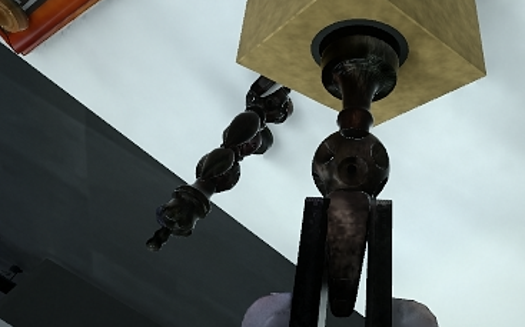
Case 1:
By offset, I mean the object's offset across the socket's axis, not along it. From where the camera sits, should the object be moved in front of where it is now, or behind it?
in front
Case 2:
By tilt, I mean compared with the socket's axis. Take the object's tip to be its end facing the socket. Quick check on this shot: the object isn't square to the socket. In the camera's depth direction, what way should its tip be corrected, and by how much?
Toward the camera, 8°
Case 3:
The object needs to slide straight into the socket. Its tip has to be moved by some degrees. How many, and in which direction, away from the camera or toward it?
8 degrees, toward the camera.
